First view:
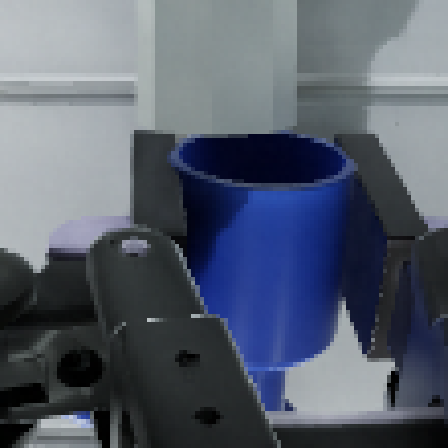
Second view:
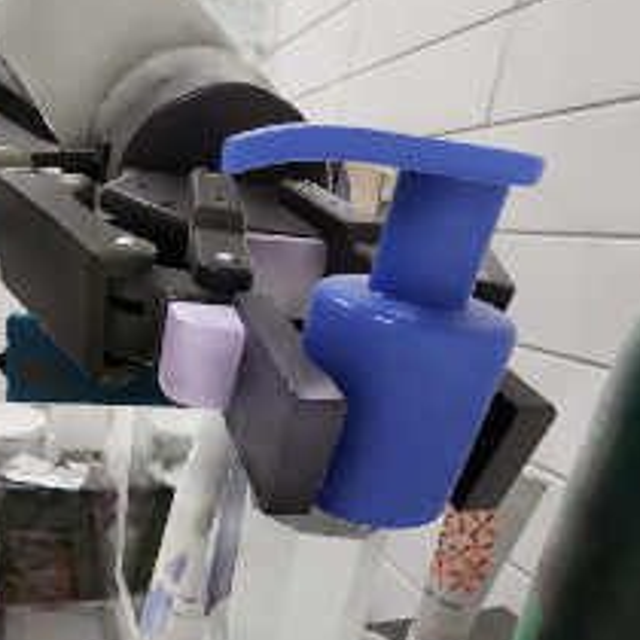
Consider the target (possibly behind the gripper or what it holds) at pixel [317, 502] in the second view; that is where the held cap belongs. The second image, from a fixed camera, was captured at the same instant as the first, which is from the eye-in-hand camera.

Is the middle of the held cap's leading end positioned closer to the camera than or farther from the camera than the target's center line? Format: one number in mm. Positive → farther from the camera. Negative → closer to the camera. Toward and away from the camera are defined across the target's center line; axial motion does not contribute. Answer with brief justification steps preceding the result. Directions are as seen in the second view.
The second view: leading end at (357, 474), target at (317, 502)
The first view: leading end at (262, 156), target at (216, 125)
Let g be the gap along the axis, d the offset away from the second view's camera, and s the offset to the right in the second view
s ≈ 5.6 mm
In the second view it looks 6.3 mm out along the axis: 0.91 g + 0.41 d - 0.01 s = 6.3
In the first view it looks 7.4 mm across the axis (right is positive): 0.6 d + 0.8 s = 7.4
Solving: g = 4.8 mm, d = 4.9 mm
Answer: 4.9
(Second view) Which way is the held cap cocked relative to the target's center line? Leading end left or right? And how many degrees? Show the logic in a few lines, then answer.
Leading end at (357, 474)
50 mm back along its center line: (461, 155)
If it were straight, that would be at (432, 157)
The difference has a component of 25.2 px right
At about 7.74 px/mm, that's 25.2 / 7.74 = 3.3 mm
Its rear end leans asin(3.3 / 50) = 4° that way, so its leading end points left
Answer: Left, 4°
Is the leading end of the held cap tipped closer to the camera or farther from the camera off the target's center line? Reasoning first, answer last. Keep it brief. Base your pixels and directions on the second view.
If it were straight, the held cap would be seen about 69° from end-on
It's seen about 61° from end-on
Its rear end leans 69 - 61 = 8° closer to the camera, so its leading end points farther from the camera
Answer: Farther
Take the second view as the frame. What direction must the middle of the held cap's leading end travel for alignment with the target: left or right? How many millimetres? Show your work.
Leading end at (357, 474), target at (317, 502)
Gap along the axis ≈ 4.8 mm
Pushed straight on, it lands at (351, 499)
Its miss has a component of 32.7 px right
Scale that way ≈ 5.88 px/mm
Offset = 32.7 / 5.88 = 5.6 mm
Answer: Left, 5.6 mm
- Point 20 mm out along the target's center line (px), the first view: (214, 248)
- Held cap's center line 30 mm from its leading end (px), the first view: (249, 324)
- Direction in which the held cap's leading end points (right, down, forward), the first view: [0.03, -0.98, -0.21]
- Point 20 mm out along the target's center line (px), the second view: (340, 391)
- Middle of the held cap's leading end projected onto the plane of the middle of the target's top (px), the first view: (263, 126)
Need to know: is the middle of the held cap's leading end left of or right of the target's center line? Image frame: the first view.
Right
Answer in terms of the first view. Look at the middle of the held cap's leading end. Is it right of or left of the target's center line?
Right
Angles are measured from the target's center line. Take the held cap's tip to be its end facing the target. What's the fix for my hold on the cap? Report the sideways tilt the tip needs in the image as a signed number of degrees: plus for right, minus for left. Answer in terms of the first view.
-3°
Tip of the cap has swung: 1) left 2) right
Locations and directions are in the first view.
2
